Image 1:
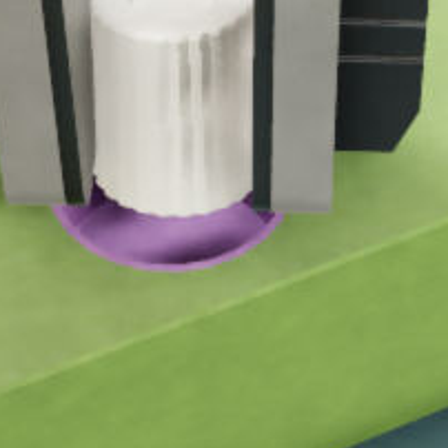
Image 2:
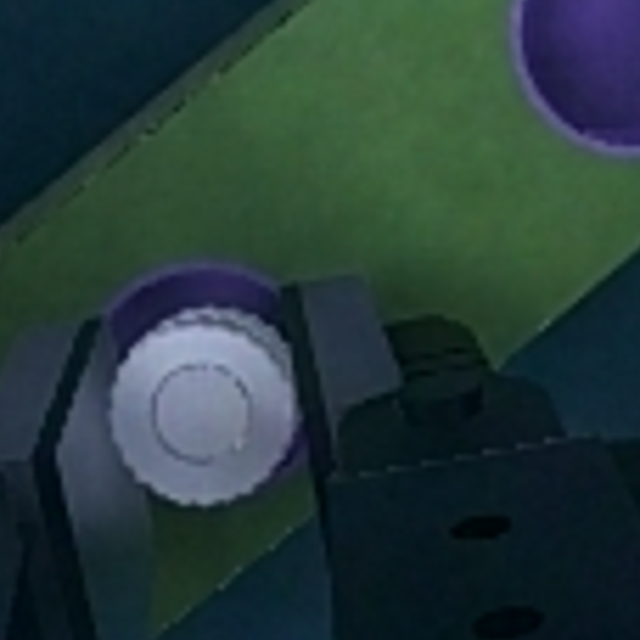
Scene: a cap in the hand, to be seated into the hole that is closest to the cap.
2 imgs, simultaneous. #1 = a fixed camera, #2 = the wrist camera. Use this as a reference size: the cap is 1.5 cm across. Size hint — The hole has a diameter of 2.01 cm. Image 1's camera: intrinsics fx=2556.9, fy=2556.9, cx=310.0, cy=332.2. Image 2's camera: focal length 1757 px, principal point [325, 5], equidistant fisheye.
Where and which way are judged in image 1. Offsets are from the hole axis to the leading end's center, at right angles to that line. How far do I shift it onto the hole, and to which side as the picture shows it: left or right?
1 mm to the left

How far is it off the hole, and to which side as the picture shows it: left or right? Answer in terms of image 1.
1 mm to the right

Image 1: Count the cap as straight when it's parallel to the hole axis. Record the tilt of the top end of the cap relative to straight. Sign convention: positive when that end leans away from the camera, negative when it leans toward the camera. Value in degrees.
11°

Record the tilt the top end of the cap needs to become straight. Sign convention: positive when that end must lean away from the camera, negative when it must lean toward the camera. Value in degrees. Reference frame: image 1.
-11°

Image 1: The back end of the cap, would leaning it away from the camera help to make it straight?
No
